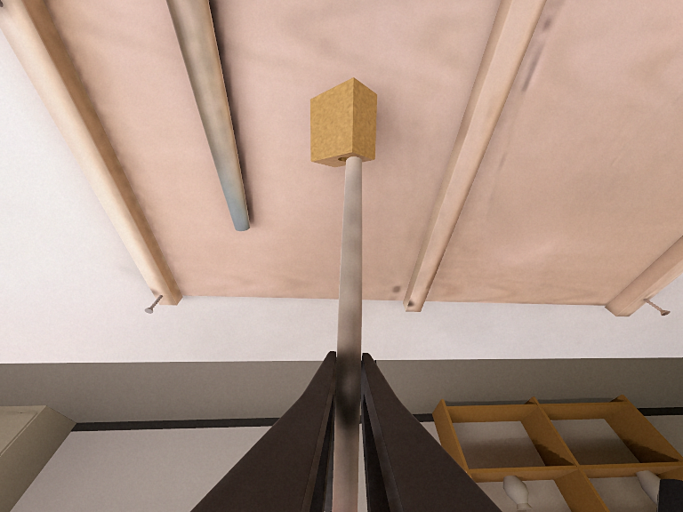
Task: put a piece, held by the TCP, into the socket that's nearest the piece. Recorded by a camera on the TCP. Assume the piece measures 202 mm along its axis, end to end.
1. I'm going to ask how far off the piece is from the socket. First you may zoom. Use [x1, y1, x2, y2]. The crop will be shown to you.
[290, 140, 390, 240]
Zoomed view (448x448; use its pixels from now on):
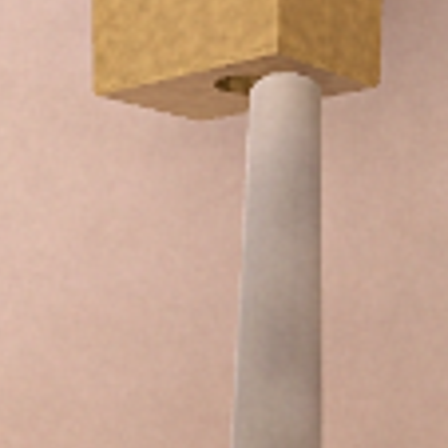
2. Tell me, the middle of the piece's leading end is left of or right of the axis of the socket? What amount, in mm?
4 mm right
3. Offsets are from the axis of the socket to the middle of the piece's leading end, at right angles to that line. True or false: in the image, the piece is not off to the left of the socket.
True
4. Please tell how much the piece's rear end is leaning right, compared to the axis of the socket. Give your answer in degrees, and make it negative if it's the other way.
-1
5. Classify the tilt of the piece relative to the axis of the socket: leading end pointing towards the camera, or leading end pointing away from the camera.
away
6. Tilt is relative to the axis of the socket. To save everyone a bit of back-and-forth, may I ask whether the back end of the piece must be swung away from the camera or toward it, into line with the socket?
Away
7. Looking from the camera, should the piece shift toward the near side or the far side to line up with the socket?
Far side
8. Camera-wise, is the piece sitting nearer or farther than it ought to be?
nearer
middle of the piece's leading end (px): (286, 93)
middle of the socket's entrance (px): (254, 84)
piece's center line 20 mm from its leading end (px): (281, 265)
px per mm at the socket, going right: 8.4
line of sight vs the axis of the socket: 76°
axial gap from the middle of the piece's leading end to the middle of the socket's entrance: 3 mm
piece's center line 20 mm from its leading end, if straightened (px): (282, 279)
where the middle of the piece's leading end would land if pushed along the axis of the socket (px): (286, 65)
